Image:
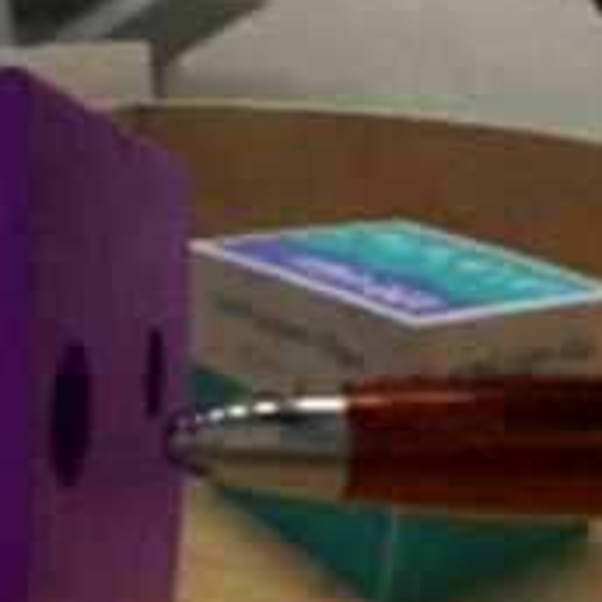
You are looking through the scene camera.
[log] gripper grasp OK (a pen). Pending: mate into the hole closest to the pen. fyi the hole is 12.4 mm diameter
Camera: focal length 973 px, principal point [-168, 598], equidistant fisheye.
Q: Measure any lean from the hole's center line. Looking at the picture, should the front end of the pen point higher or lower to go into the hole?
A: higher
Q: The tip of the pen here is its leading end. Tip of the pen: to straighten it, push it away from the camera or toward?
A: Away
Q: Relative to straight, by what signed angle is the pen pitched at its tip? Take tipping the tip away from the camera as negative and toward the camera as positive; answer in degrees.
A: +13°
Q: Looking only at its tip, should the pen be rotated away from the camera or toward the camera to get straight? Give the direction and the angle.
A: Away from the camera, 13°
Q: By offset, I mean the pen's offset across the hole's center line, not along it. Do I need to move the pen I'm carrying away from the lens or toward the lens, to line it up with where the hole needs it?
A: I need to move it toward the lens.
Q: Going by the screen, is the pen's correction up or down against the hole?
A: The correction is up on the screen.
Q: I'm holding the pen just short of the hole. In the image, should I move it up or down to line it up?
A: up
